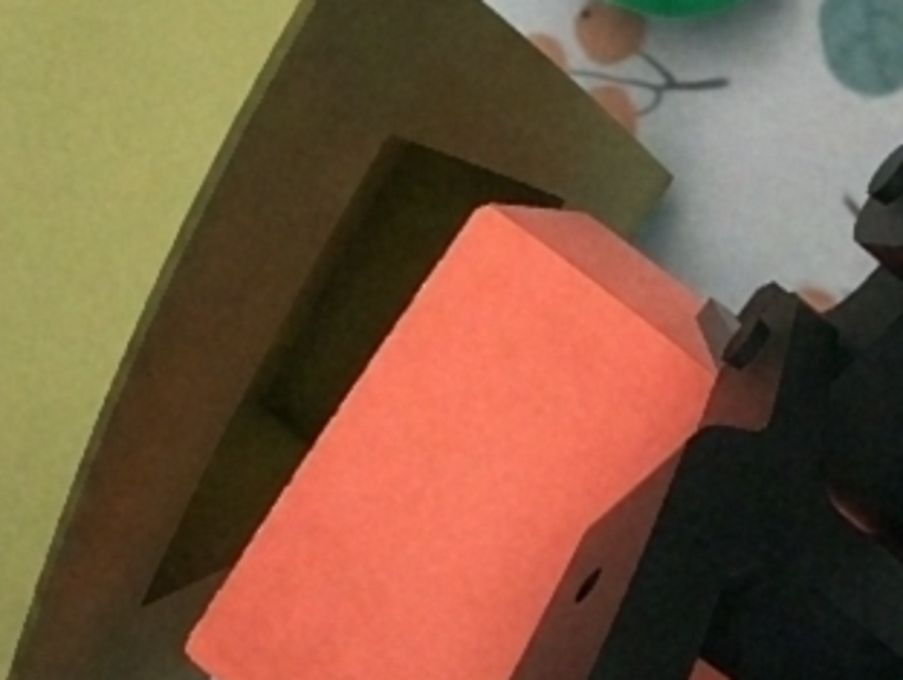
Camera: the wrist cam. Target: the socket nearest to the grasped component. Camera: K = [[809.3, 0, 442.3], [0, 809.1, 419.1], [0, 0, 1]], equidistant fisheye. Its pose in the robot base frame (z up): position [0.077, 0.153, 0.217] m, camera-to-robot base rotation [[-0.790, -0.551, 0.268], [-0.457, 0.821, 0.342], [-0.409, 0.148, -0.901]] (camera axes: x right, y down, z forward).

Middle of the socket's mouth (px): (376, 377)
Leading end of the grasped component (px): (405, 399)
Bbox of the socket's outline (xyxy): [138, 133, 567, 609]
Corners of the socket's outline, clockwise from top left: (389, 133), (567, 199), (371, 498), (138, 609)
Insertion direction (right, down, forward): [-0.75, -0.61, 0.24]
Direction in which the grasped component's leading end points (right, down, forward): [-0.77, -0.63, 0.10]
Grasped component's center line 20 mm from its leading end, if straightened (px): (509, 484)
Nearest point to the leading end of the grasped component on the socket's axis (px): (407, 402)
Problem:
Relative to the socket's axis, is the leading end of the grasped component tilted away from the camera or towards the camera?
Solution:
Towards
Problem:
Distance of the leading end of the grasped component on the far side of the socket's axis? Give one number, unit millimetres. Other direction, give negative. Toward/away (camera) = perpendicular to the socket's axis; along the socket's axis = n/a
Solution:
-1.9
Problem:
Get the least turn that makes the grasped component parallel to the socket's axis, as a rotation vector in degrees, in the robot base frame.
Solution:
[1, 8, 3]
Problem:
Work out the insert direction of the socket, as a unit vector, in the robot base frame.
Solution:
[1.00, -0.08, 0.00]
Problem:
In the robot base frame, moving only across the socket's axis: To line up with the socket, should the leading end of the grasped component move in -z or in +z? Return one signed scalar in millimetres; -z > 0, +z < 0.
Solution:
1.7
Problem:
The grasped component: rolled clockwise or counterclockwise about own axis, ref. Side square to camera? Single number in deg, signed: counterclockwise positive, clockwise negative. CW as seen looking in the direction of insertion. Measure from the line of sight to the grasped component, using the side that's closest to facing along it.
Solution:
23
